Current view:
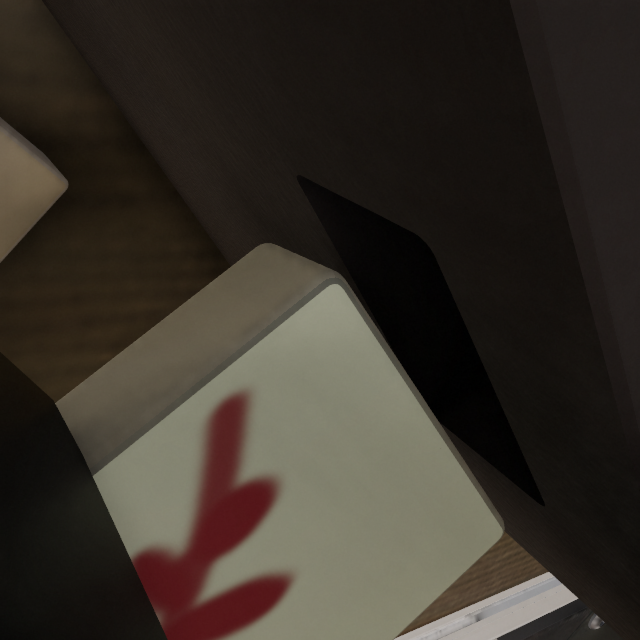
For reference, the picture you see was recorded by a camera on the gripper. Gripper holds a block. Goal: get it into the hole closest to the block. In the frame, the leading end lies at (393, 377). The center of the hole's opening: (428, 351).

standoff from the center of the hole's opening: 3 mm
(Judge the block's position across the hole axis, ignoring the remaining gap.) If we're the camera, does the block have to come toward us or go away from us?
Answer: toward us
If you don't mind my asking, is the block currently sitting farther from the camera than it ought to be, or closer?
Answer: farther
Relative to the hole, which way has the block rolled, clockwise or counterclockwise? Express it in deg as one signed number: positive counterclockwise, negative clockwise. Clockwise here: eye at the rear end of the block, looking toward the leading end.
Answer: +13
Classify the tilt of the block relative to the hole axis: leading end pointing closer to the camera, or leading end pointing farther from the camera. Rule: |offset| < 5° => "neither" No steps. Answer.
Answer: neither
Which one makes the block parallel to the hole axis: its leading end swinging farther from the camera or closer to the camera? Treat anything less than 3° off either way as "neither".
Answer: neither
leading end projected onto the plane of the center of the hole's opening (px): (418, 356)
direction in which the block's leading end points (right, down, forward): [0.74, -0.65, 0.15]
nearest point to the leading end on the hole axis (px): (401, 374)
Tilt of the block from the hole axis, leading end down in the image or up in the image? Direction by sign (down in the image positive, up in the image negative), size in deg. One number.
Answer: -1
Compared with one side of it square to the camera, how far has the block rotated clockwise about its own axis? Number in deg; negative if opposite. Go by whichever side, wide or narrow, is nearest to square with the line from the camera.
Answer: +34
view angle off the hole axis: 76°
